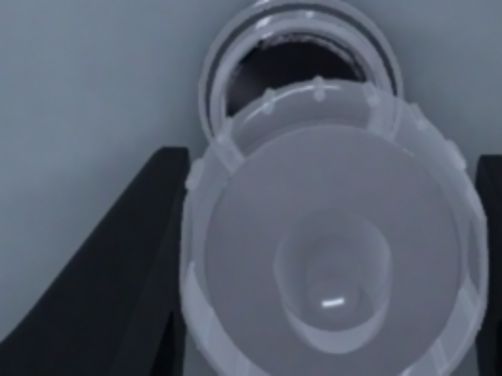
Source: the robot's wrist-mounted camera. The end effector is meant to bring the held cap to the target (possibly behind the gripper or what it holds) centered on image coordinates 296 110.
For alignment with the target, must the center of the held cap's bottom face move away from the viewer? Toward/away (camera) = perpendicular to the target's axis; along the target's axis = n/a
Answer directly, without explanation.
No

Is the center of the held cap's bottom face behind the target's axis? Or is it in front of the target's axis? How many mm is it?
1.5 mm behind

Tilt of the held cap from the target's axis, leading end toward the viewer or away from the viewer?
Away

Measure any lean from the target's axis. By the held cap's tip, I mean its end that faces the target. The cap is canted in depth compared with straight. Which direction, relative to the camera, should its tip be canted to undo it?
Toward the camera

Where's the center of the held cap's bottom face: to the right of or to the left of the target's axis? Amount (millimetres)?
2.5 mm right

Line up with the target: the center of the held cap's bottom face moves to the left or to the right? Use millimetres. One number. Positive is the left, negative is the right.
2.5

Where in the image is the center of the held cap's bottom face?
[329, 225]

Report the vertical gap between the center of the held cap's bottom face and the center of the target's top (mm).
35.5

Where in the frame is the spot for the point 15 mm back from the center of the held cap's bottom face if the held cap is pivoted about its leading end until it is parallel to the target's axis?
[338, 293]

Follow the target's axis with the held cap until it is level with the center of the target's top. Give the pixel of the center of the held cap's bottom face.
[315, 120]

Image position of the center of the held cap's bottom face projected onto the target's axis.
[304, 213]
